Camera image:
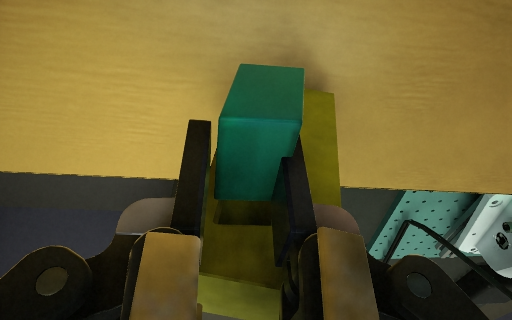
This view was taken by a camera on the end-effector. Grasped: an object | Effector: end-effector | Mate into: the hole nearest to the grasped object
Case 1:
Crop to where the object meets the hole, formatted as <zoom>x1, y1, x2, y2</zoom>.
<zoom>110, 40, 330, 260</zoom>
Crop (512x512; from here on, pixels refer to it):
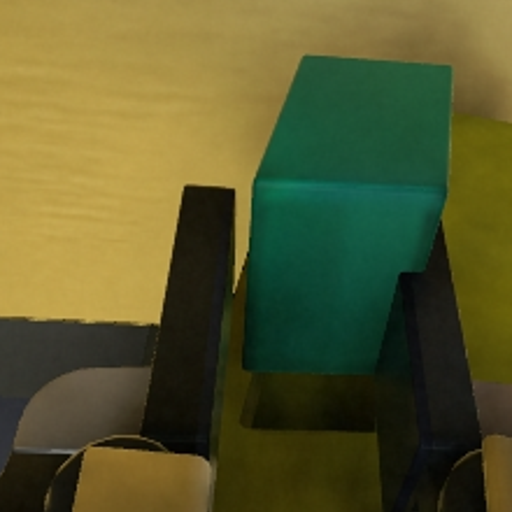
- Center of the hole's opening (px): [326, 352]
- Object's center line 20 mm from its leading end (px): [347, 199]
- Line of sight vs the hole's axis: 37.9°
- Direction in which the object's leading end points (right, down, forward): [-0.10, 0.72, 0.69]
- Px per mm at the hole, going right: 5.6
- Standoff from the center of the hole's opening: 1.66 cm

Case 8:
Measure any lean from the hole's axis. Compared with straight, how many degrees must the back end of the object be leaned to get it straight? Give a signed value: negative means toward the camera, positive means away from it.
-2.8°

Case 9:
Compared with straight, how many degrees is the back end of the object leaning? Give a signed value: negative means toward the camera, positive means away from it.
+2.8°

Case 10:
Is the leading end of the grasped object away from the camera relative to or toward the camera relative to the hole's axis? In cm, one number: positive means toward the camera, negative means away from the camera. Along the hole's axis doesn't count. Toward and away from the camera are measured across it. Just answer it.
0.26

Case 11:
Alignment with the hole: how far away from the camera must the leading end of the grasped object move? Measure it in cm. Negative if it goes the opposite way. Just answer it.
0.26
